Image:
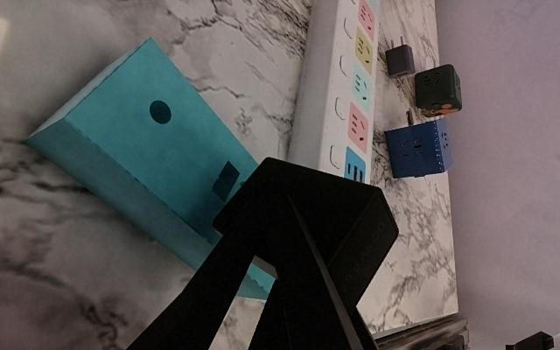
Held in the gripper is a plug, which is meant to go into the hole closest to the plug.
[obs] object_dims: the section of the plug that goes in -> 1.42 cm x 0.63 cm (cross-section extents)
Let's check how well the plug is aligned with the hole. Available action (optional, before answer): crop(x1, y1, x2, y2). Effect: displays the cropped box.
crop(150, 120, 270, 240)
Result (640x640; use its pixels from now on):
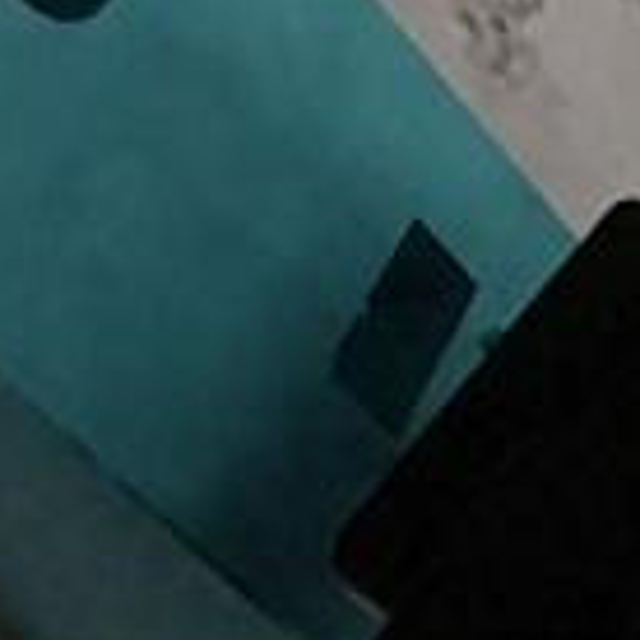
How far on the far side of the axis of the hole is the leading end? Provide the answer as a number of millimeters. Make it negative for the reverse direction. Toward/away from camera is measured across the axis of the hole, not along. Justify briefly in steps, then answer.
Leading end at [442, 410], hole at [406, 326]
Gap along the axis ≈ 8.3 mm
Pushed straight in, it lands at [372, 419]
Its miss has a component of 47.2 px nearer to the camera
Scale that way ≈ 8.99 px/mm
Offset = 47.2 / 8.99 = 5.3 mm
Answer: -5.3
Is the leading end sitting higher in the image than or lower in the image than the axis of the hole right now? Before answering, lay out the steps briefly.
Leading end at [442, 410], hole at [406, 326]
Gap along the axis ≈ 8.3 mm
Pushed straight in, it lands at [372, 419]
Its miss has a component of 87.5 px toward the bottom of the picture
Scale that way ≈ 12.05 px/mm
Offset = 87.5 / 12.05 = 7.3 mm
Answer: lower
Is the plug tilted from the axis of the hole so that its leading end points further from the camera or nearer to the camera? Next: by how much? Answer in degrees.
further, 10°
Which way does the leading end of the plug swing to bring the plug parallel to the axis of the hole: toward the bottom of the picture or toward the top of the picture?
down
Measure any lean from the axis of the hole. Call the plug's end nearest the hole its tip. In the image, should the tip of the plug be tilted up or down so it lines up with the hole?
down
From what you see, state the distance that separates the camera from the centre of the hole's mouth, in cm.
15.5 cm
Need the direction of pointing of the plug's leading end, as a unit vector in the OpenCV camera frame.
[-0.67, -0.22, 0.71]
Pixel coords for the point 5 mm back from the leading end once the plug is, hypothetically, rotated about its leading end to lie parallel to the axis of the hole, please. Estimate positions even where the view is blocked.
[486, 405]
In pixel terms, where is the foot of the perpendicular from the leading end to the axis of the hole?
[475, 314]
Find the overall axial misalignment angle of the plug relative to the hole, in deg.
21°
